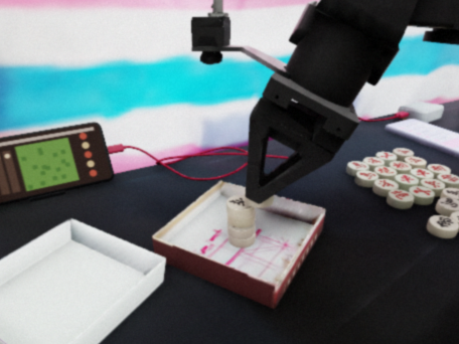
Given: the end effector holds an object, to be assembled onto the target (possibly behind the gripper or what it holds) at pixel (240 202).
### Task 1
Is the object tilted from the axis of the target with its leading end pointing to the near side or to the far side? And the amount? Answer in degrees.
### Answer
6.1 degrees to the near side
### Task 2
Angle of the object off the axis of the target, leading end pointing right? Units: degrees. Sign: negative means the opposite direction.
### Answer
-1.5
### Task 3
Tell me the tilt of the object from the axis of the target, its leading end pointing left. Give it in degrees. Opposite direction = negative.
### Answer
+1.5
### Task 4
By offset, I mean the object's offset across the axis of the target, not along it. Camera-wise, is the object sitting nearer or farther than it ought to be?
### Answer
nearer
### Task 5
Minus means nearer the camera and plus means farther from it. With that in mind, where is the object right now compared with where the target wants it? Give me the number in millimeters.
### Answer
-3 mm
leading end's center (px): [258, 201]
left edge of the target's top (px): [226, 201]
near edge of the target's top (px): [240, 209]
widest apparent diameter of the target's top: 29 px
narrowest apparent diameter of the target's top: 15 px
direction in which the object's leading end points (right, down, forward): [-0.01, 0.90, 0.43]
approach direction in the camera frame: [0.02, 0.85, 0.53]
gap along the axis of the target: 3 mm
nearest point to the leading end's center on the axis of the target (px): [240, 199]
